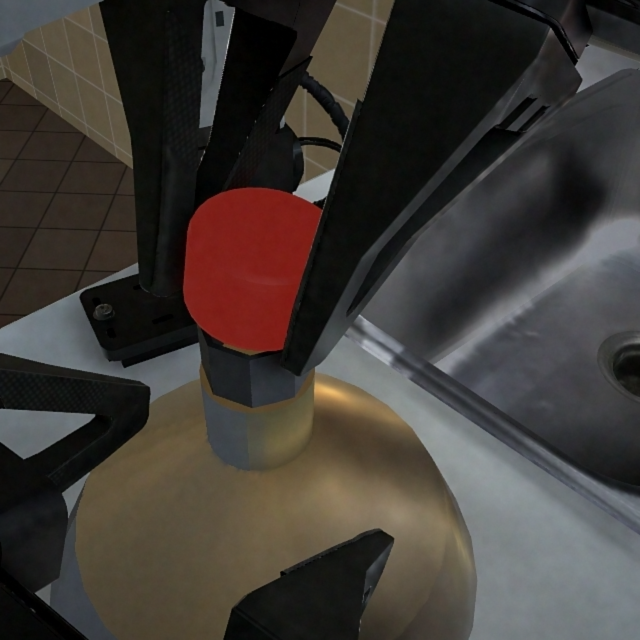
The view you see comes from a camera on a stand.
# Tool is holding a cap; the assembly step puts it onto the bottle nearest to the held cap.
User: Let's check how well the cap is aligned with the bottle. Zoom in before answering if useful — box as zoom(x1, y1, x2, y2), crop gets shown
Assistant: zoom(130, 200, 350, 420)
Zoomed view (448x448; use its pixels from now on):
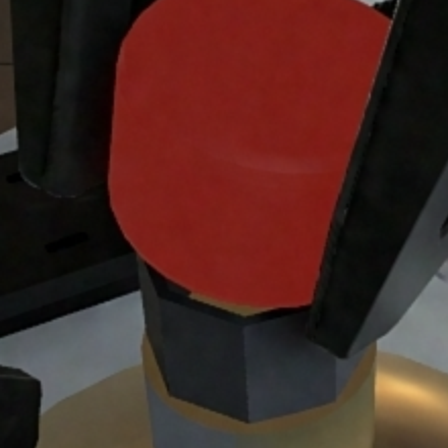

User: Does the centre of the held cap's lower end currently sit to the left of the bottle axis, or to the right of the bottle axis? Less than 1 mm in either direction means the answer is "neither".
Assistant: neither
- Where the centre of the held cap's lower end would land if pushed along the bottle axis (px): (258, 239)
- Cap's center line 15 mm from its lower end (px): (274, 101)
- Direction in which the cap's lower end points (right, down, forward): [-0.18, 0.69, 0.70]
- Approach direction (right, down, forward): [-0.02, 0.73, 0.69]

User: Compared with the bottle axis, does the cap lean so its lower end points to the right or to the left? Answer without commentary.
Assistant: Left

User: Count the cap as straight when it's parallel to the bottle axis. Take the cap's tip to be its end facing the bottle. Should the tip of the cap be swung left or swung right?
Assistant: It should be swung right.
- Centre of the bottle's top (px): (254, 238)
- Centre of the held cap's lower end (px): (256, 205)

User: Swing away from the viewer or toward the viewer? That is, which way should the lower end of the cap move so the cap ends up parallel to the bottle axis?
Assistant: Toward

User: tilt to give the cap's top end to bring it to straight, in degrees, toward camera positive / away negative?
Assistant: -3°

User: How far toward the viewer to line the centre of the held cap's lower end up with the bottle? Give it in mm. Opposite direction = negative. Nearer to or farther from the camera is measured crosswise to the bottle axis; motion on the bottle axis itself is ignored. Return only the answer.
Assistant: -0.2
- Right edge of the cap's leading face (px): (398, 214)
